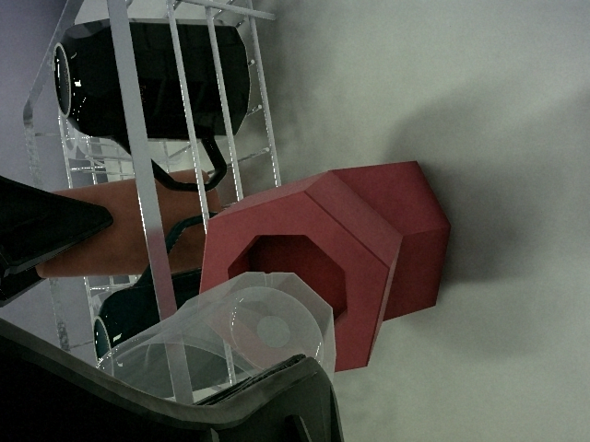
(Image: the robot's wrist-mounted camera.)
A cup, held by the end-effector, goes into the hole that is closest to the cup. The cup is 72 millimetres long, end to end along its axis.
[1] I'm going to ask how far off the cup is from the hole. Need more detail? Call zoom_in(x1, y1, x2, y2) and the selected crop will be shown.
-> zoom_in(110, 120, 400, 410)
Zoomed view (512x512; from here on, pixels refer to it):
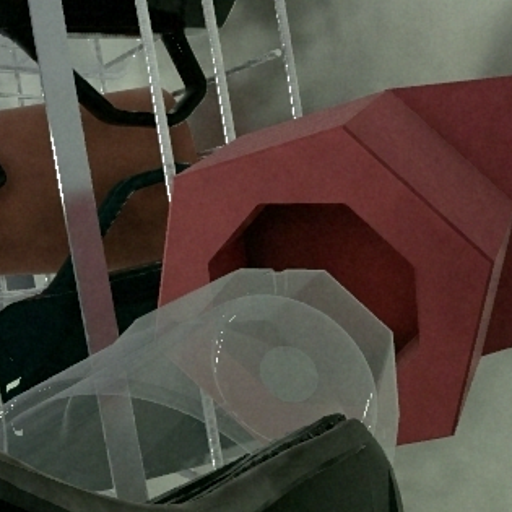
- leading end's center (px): [292, 368]
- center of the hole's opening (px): [311, 306]
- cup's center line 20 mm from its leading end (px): [260, 414]
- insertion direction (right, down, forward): [0.29, -0.27, 0.92]
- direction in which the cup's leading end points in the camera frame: [0.28, -0.26, 0.92]
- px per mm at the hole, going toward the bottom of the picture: 3.8
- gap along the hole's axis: 0.0317 m
